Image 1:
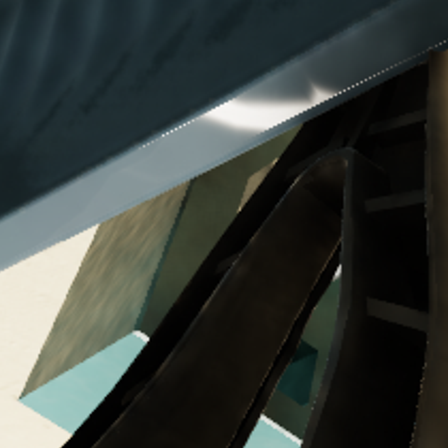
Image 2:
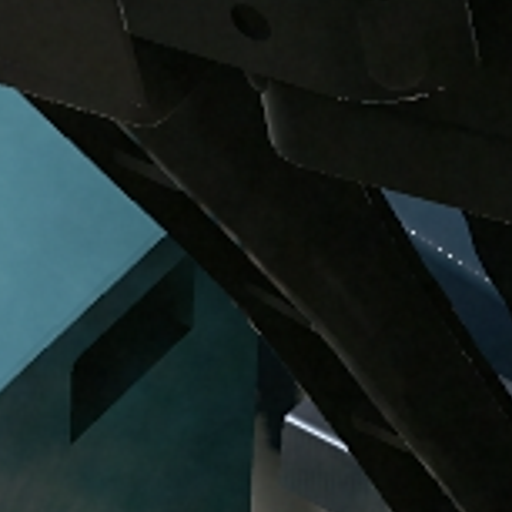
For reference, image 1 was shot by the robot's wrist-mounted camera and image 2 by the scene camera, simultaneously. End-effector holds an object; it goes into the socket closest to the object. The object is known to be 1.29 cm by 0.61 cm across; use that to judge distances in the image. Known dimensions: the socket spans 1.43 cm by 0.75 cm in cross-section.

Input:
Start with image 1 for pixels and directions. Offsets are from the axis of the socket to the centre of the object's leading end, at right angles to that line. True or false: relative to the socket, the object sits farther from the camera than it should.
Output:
False
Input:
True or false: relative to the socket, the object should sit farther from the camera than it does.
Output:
True
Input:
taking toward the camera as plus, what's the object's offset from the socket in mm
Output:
+0.7 mm
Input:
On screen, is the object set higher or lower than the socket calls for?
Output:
higher
